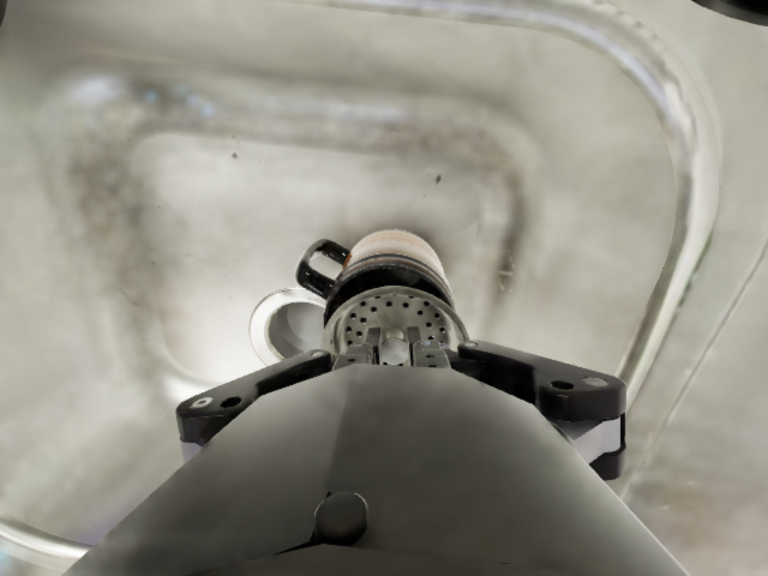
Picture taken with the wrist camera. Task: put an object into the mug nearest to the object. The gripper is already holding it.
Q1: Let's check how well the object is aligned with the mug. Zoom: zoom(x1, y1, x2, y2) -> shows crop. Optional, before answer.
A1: zoom(270, 220, 540, 490)
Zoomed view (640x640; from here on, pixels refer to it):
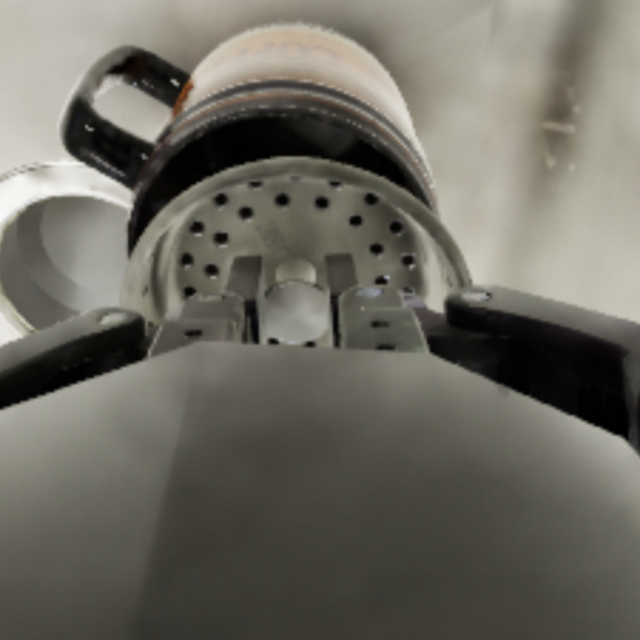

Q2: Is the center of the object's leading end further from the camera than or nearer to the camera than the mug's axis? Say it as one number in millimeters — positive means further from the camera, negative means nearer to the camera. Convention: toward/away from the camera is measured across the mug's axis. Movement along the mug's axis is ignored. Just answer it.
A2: 0.1

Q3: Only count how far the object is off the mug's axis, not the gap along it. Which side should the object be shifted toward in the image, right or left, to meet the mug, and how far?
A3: Left, 3.7 mm

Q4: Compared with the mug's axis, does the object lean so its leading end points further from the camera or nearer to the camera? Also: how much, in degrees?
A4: nearer, 2°

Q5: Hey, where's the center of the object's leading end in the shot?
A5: (296, 274)

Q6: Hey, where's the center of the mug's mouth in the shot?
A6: (282, 261)

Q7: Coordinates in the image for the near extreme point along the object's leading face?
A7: (301, 163)

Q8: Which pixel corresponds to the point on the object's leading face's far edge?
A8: (291, 372)

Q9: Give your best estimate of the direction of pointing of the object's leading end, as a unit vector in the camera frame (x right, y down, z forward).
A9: [0.05, -0.40, 0.92]

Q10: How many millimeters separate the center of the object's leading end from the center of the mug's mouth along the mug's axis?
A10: 6.5 mm

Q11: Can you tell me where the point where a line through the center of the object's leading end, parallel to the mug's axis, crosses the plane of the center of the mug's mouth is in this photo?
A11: (296, 262)

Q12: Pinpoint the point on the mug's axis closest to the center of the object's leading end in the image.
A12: (282, 273)
